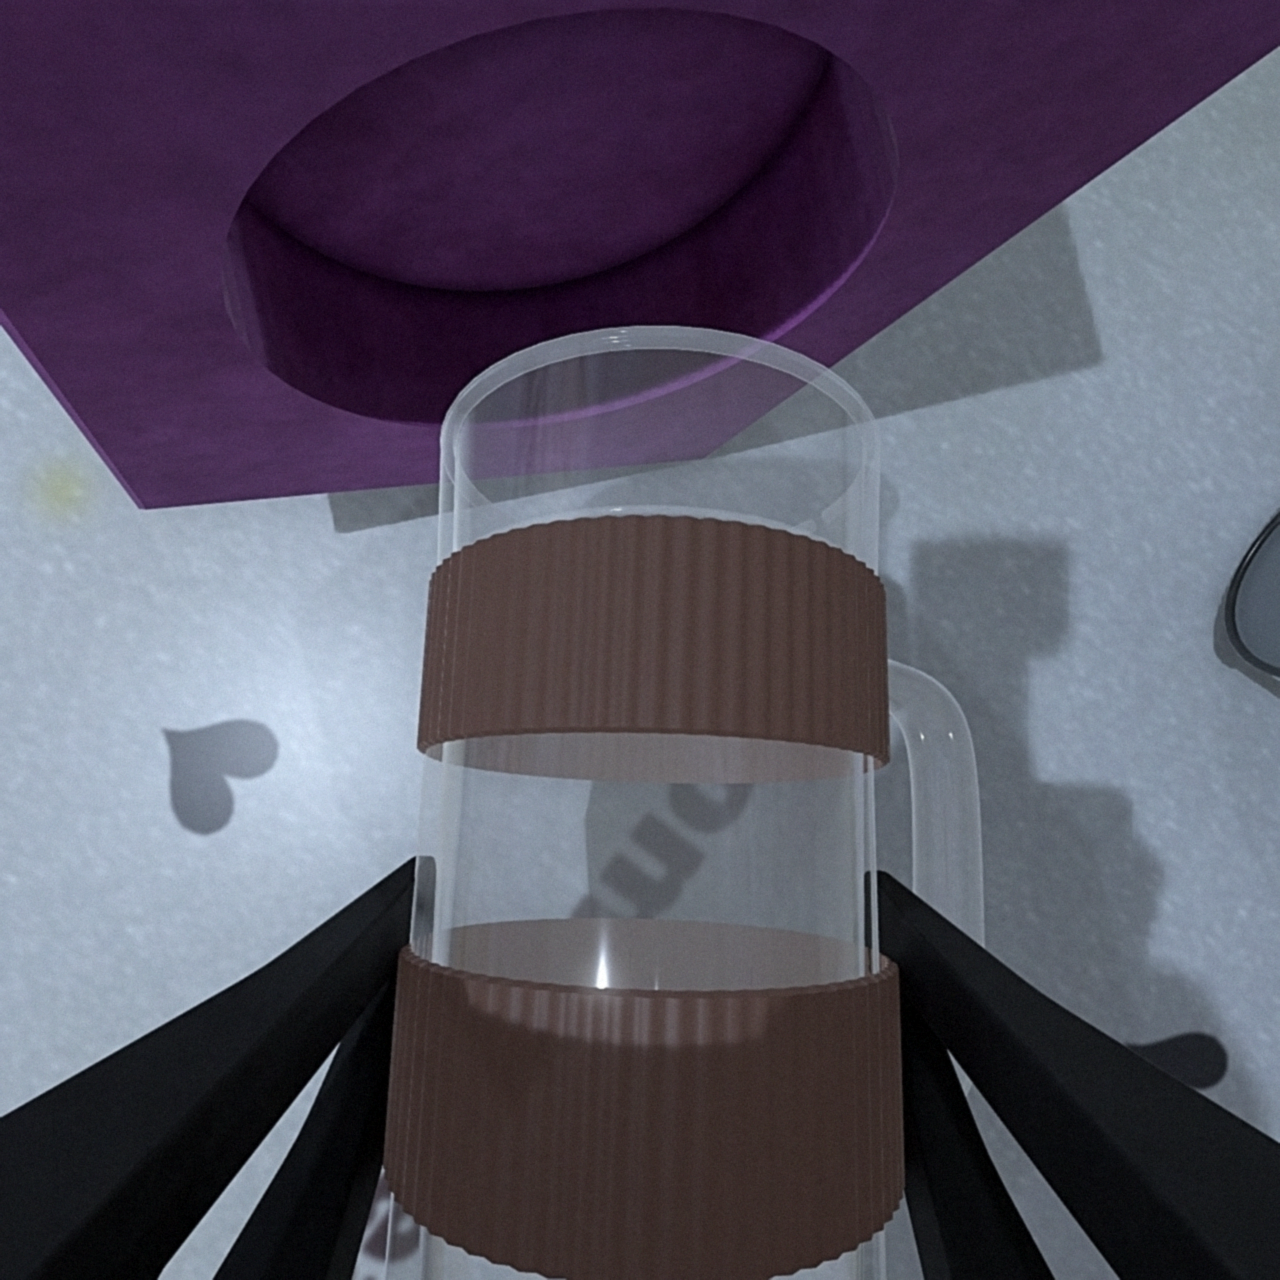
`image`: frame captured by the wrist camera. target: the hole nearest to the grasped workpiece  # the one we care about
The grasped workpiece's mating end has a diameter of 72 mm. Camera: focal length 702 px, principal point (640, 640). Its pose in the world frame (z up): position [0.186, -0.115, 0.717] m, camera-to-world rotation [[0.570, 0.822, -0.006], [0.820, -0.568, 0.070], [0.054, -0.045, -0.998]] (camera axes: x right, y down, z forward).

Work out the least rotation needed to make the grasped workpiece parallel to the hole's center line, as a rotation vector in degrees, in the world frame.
[5, 12, 15]

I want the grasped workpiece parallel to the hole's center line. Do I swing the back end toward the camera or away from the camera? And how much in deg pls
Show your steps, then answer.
If it were straight, the grasped workpiece would be seen about 75° from end-on
It's seen about 60° from end-on
Its back end leans 75 - 60 = 15° toward the camera, so its leading end points away from the camera
Answer: Away, 15 deg

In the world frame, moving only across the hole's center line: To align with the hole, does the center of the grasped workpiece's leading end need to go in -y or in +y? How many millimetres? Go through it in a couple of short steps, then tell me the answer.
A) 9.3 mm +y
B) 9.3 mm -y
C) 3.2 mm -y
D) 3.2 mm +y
Move right ≈ -6.1 mm, along [0.37, 0.92, 0.12]
Move away from the camera ≈ -33.6 mm, along [0.04, 0.11, -0.99]
y: -6.1 × 0.92 + -33.6 × 0.11 = -9.3 mm
Answer: B

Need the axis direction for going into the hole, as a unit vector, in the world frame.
[-0.93, 0.37, 0.00]

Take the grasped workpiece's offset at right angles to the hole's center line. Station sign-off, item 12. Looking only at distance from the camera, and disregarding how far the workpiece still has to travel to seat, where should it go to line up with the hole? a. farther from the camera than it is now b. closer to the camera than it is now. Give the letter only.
b

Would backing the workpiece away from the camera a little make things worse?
Yes

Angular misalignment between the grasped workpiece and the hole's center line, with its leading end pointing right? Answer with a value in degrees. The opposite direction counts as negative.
13

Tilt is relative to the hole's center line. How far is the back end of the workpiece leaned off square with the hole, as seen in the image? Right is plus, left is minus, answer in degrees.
-13°
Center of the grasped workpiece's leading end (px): (658, 470)
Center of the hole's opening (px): (576, 304)
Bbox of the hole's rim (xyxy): [221, 7, 897, 428]
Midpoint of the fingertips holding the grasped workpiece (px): (648, 894)
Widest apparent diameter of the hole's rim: 690 px
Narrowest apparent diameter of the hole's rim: 398 px
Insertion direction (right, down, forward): [-0.23, -0.97, 0.03]
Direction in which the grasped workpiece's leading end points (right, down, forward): [0.03, -0.96, 0.27]
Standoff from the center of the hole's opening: 13.9 mm
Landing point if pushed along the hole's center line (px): (640, 392)
